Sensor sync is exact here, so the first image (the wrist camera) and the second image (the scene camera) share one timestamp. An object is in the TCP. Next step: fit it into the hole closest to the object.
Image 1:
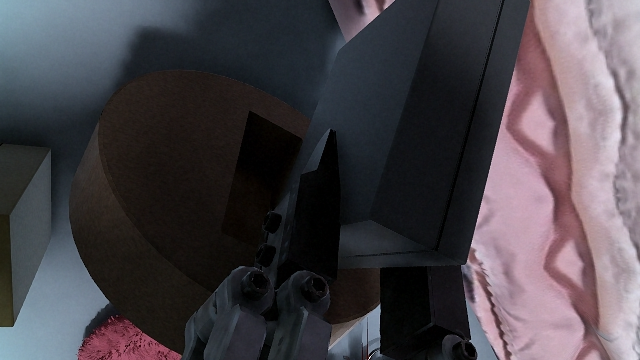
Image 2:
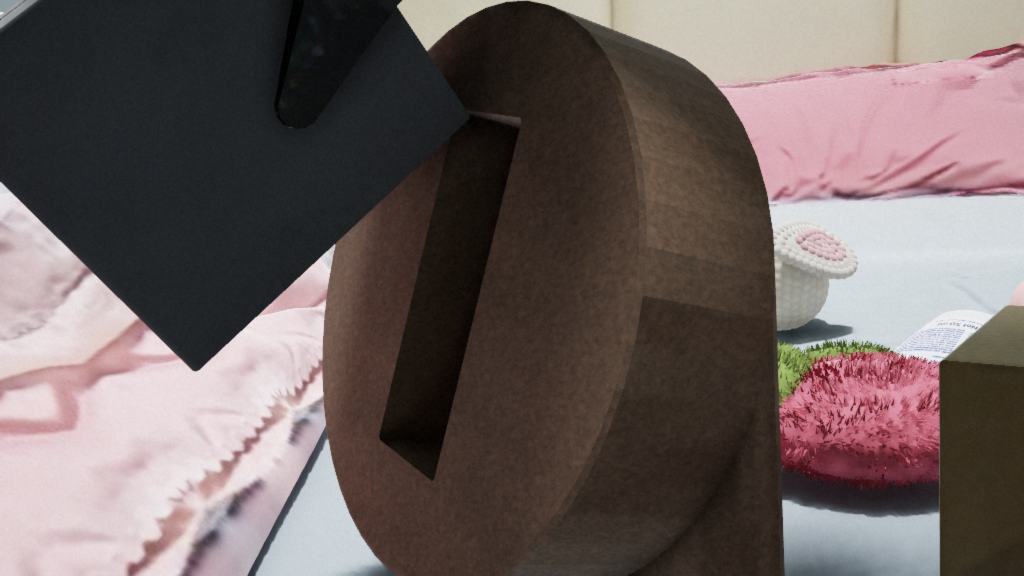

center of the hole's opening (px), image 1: [269, 177]
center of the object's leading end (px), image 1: [335, 154]
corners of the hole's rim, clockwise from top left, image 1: [249, 110], [302, 138], [295, 265], [220, 232]
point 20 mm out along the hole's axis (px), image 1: [294, 142]
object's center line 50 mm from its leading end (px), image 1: [414, 116]
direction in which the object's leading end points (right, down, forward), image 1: [-0.42, 0.17, 0.89]
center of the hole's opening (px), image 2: [445, 288]
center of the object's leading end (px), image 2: [317, 229]
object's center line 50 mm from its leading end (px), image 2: [163, 43]
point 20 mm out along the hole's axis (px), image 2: [366, 275]
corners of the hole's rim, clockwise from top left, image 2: [456, 109], [522, 117], [433, 482], [378, 438]
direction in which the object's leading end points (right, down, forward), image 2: [0.50, 0.70, 0.51]
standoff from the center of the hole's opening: 27.4 mm
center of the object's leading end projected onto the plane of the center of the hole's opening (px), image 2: [424, 250]
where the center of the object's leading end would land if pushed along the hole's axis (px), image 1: [297, 202]

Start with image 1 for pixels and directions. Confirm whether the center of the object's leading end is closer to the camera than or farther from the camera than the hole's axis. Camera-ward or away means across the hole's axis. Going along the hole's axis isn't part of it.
closer

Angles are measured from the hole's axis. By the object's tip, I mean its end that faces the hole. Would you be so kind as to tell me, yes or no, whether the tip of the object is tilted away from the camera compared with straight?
Yes

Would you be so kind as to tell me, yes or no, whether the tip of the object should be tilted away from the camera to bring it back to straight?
No

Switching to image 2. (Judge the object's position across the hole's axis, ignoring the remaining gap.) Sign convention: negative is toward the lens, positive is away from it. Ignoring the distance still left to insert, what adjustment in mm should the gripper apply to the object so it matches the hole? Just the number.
-13.1

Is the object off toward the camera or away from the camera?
away from the camera
